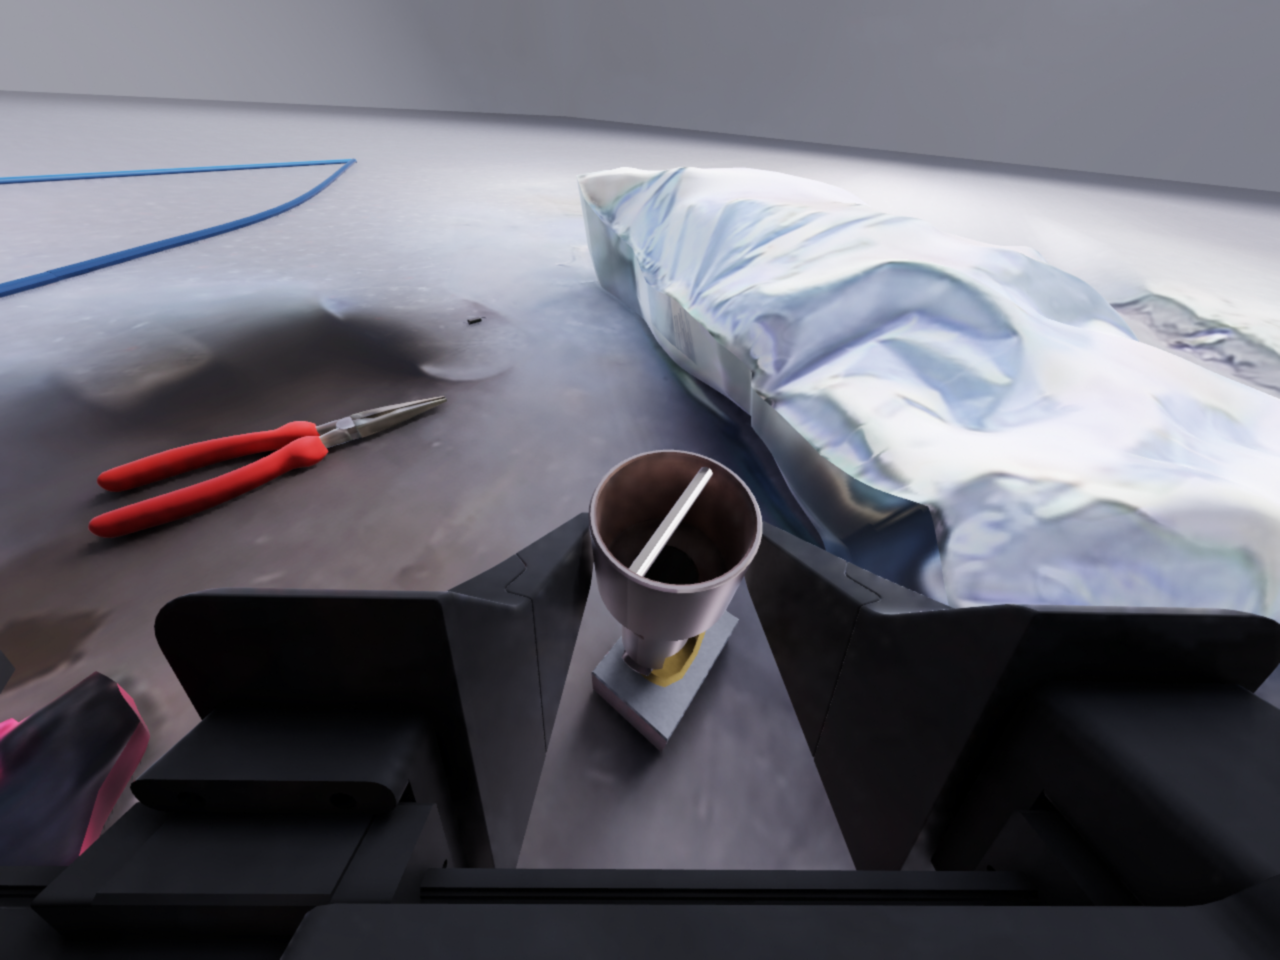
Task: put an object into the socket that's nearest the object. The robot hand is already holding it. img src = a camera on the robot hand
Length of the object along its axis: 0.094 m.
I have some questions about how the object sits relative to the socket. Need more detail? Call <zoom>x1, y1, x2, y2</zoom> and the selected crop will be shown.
<zoom>500, 400, 880, 780</zoom>
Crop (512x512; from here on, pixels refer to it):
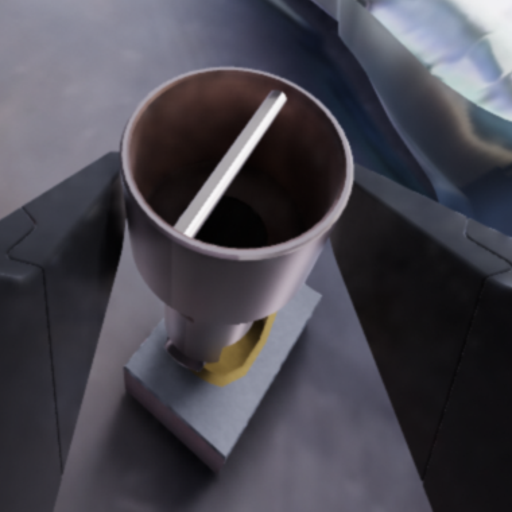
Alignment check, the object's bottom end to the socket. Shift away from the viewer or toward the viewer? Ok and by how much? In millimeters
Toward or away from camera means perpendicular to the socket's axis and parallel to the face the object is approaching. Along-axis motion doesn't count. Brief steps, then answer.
Leading end at [207, 317], socket at [228, 319]
Gap along the axis ≈ 3.8 mm
Pushed straight in, it lands at [206, 321]
Its miss has a component of 9.0 px toward the viewer
Scale that way ≈ 2.97 px/mm
Offset = 9.0 / 2.97 = 3.0 mm
Answer: 3.0 mm away
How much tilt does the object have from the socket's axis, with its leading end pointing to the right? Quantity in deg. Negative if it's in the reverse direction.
1
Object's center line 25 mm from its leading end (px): [211, 288]
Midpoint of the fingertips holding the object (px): [215, 177]
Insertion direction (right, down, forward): [-0.06, 0.70, 0.71]
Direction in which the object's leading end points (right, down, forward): [-0.03, 0.65, 0.76]
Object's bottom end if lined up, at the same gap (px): [230, 314]
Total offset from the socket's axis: 7.7 mm
